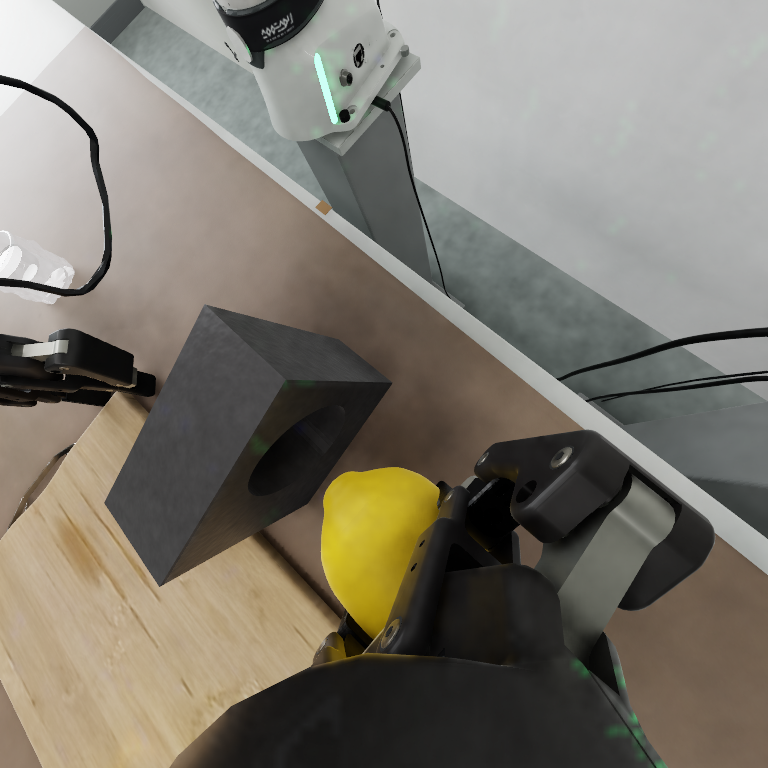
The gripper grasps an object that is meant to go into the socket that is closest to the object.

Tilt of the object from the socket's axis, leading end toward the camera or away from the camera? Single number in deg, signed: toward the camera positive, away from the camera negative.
10
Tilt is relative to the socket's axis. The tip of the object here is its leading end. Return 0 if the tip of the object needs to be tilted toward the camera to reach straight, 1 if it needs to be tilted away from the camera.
1
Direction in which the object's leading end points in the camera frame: [-0.72, -0.67, 0.15]
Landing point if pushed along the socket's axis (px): [290, 438]
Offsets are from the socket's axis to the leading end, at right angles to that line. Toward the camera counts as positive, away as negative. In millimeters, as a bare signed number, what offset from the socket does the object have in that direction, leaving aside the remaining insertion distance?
24
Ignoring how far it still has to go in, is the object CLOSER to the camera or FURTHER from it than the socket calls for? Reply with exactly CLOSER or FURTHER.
CLOSER
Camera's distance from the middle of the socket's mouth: 19.1 cm
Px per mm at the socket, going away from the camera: 0.6
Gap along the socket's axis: 30 mm
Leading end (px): [332, 481]
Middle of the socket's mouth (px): [302, 451]
